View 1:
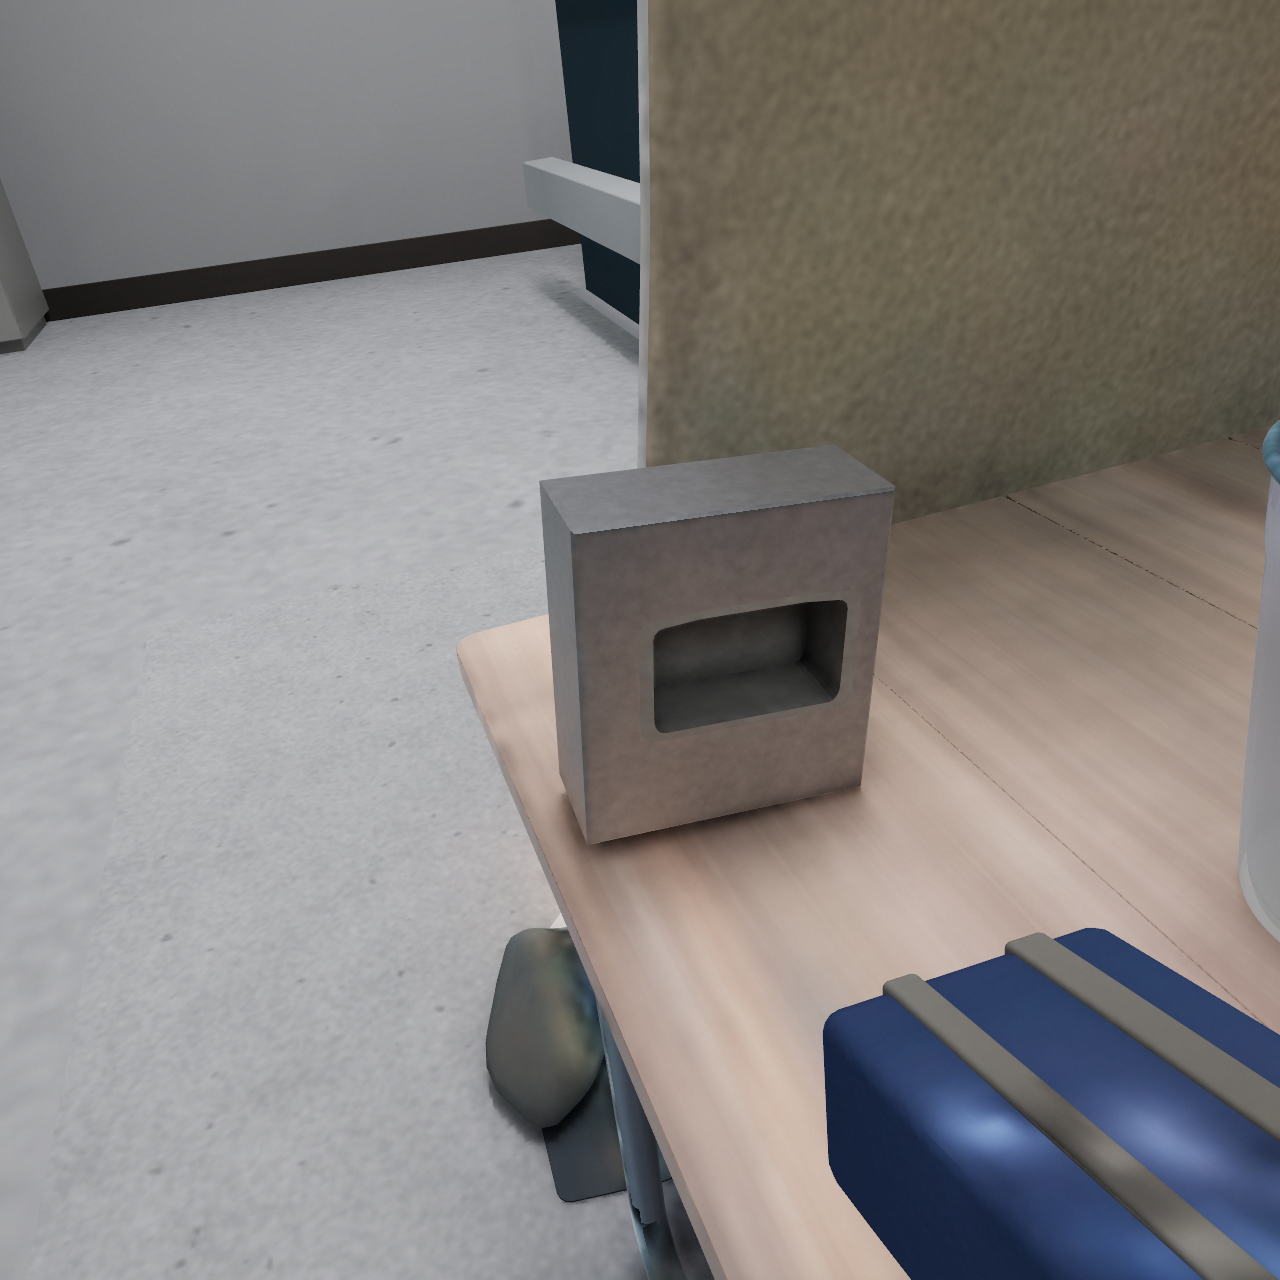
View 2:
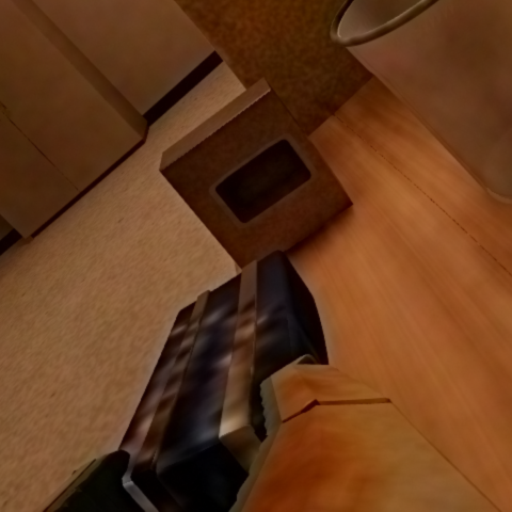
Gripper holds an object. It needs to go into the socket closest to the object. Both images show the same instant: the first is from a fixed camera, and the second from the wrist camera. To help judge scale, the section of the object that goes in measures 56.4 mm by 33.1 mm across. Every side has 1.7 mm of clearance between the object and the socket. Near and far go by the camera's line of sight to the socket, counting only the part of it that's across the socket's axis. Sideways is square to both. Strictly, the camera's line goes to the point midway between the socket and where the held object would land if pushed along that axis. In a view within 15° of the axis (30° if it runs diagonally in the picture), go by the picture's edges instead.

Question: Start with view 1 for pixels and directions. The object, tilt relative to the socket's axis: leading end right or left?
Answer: left

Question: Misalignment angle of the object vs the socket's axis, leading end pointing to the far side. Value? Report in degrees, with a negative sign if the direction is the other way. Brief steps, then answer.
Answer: If it were straight, the object would be seen about 60° from end-on
It's seen about 50° from end-on
Its back end leans 60 - 50 = 10° to the near side, so its leading end points to the far side
Answer: 10

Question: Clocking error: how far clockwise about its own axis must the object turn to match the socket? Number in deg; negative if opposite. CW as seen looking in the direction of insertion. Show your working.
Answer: Across its leading end, its midline runs from (820, 1090) to (1091, 993)
Matched to the socket, that would run from (820, 1093) to (1091, 990)
So it's rolled about 1° clockwise
Answer: -1

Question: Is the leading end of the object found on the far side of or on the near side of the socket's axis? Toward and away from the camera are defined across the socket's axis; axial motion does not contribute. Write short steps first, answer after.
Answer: View 1: leading end at (963, 1039), socket at (751, 665)
View 2: leading end at (245, 305), socket at (263, 182)
Let g be the gap along the axis, d the offset away from view 1's camera, and s the offset to the right in view 1
s ≈ -11.1 mm
In view 1 it looks 71.6 mm out along the axis: 0.62 g + 0.78 d + 0.02 s = 71.6
In view 2 it looks -21.3 mm across the axis (right is positive): 0.8 d + 0.6 s = -21.3
Solving: g = 138.9 mm, d = -18.3 mm
Answer: near side
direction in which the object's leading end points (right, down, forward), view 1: [-0.36, -0.21, 0.91]
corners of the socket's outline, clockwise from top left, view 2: (212, 187), (284, 136), (313, 176), (243, 225)
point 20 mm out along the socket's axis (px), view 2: (266, 193)
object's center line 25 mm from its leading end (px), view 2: (244, 325)
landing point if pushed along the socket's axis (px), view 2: (232, 187)
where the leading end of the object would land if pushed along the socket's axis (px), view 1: (689, 647)

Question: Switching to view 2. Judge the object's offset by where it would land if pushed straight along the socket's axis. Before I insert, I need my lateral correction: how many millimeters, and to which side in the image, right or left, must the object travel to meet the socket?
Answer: 21.4 mm, right

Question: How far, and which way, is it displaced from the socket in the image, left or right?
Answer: 21.4 mm left

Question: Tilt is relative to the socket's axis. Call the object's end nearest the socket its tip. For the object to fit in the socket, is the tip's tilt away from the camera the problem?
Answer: Yes

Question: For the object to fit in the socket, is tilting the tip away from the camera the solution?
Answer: No
